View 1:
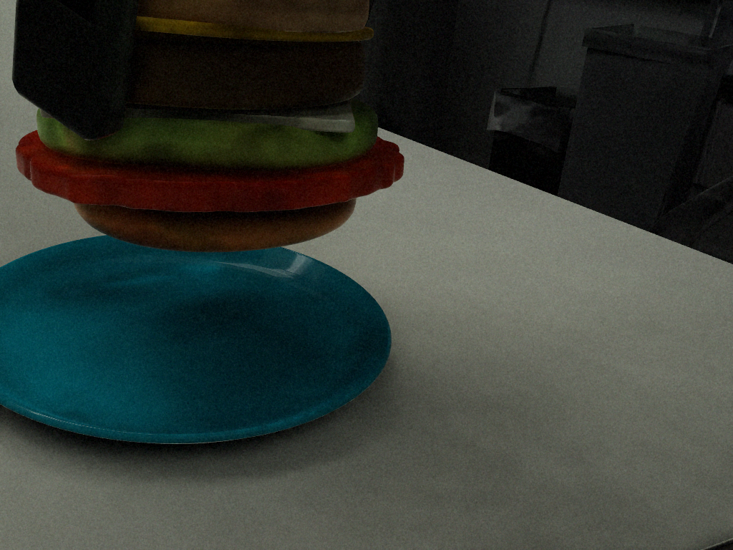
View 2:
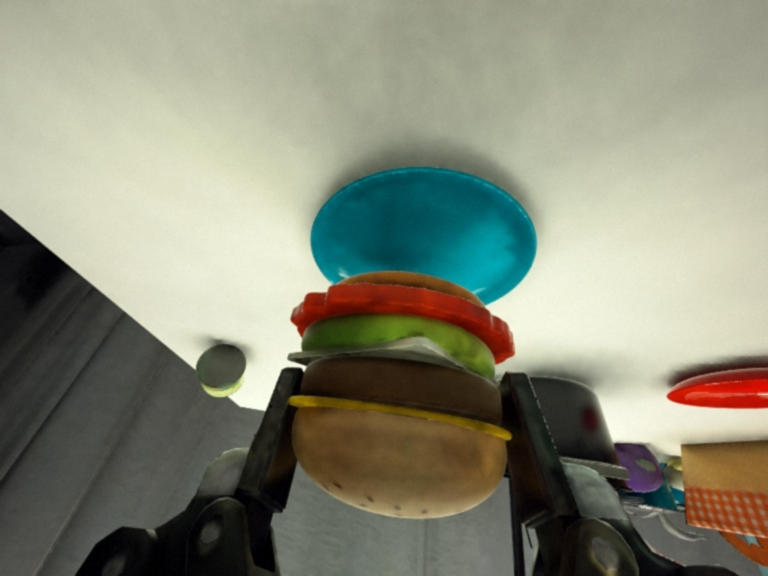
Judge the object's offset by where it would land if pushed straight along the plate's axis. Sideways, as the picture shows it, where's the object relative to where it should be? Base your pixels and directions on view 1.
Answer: Too far right

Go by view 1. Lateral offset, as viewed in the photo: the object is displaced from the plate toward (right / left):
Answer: Right

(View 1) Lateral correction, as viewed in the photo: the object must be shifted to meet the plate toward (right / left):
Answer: Left

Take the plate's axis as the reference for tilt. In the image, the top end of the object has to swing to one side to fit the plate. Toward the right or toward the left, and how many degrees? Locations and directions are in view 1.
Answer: Toward the right, 4°

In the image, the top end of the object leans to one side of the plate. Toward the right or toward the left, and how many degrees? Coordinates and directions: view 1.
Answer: Toward the left, 4°

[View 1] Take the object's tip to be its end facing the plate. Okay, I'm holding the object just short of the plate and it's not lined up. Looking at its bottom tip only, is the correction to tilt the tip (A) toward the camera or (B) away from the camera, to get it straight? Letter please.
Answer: B

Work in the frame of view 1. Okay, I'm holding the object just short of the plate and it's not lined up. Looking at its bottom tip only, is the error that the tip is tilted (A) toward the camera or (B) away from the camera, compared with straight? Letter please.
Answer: A

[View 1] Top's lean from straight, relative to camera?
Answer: 4° away from the camera.
